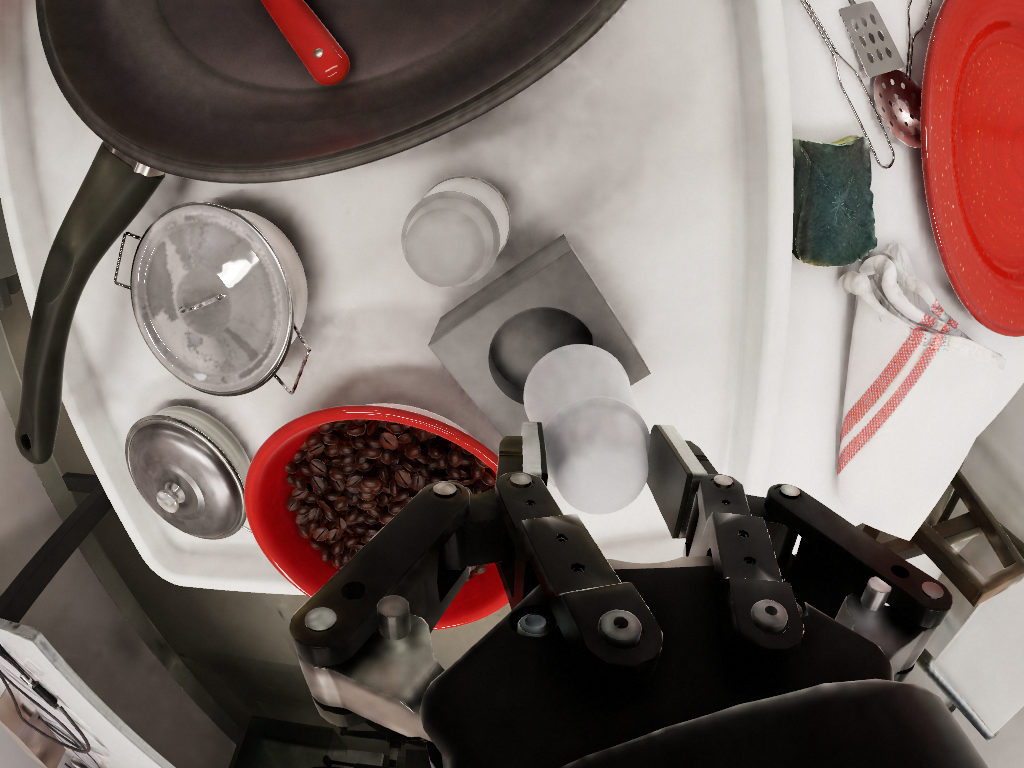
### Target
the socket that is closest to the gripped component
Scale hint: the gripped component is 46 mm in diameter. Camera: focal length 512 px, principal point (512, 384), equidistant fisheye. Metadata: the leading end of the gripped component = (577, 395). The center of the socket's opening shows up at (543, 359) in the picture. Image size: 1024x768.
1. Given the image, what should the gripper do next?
Swing the gripped component's back end 2 deg left and 5 deg to the far side, pivoting on its leading end. Shift the gripped component 12 mm left and 13 mm to the near side. Then slide it straight in.

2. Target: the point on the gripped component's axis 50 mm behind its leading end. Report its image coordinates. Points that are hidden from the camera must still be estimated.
(595, 450)

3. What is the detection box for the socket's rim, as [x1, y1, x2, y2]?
[488, 307, 597, 407]

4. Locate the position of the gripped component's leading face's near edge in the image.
(568, 344)

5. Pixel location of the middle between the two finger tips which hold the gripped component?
(594, 449)

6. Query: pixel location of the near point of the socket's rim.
(533, 308)

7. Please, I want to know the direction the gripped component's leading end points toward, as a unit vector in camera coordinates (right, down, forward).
[-0.01, -0.35, 0.94]

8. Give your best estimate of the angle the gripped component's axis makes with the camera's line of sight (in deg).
23 deg

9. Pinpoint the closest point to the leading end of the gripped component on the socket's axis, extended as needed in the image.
(544, 372)

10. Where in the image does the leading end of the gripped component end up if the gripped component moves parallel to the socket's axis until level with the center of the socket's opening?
(574, 381)

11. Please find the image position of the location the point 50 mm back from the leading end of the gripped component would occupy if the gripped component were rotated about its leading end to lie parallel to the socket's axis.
(591, 461)
